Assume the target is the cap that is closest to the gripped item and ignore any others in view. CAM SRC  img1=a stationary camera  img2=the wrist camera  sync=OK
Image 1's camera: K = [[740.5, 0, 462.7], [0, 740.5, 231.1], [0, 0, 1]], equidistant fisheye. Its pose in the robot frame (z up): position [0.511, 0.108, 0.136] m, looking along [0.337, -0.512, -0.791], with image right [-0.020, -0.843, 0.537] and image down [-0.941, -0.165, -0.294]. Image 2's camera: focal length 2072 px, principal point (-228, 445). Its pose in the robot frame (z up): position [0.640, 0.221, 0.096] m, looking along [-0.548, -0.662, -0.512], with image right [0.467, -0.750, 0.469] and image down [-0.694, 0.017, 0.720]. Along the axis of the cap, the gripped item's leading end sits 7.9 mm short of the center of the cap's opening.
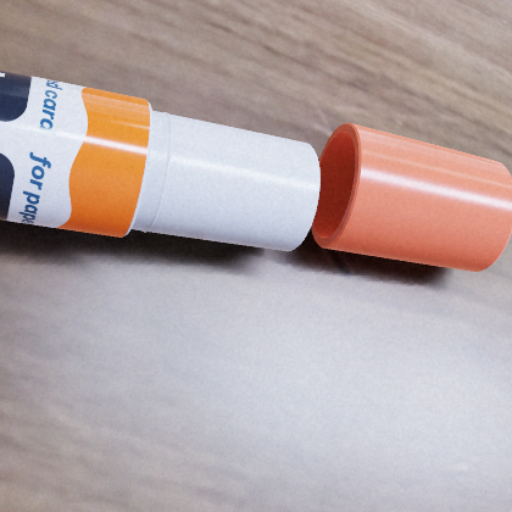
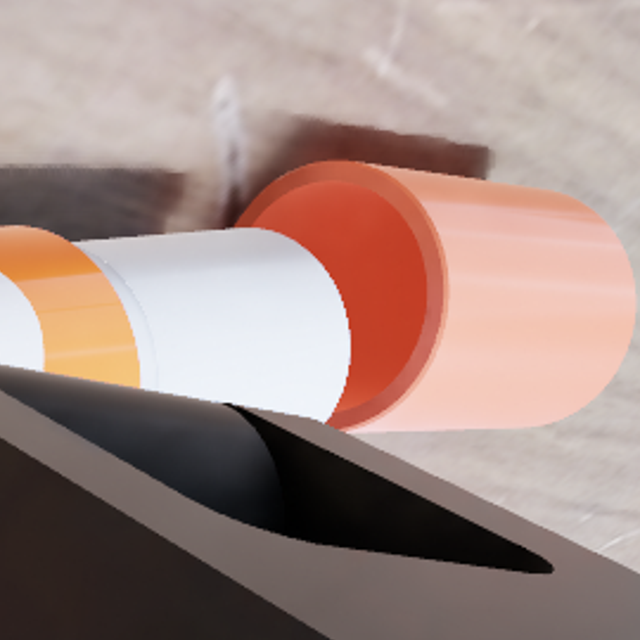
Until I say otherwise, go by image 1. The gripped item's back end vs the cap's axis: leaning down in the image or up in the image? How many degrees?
1° down
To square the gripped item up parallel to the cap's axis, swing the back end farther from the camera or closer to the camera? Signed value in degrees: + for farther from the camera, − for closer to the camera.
6
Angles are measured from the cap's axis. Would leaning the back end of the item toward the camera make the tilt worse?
Yes
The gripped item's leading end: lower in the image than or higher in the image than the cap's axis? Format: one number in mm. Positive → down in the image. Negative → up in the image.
3.7
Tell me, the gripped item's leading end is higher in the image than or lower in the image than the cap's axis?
lower
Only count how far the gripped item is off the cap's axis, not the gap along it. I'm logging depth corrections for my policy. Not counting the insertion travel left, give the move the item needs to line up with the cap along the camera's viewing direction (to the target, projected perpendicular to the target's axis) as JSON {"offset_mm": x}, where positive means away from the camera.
{"offset_mm": 3.1}
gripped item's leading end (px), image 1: (296, 197)
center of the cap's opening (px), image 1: (332, 184)
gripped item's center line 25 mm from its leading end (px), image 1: (168, 174)
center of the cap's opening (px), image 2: (323, 297)
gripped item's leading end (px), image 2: (250, 342)
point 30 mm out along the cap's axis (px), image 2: (113, 285)
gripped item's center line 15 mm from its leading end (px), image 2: (149, 357)
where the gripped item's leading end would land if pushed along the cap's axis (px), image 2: (301, 344)
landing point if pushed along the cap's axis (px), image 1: (334, 204)
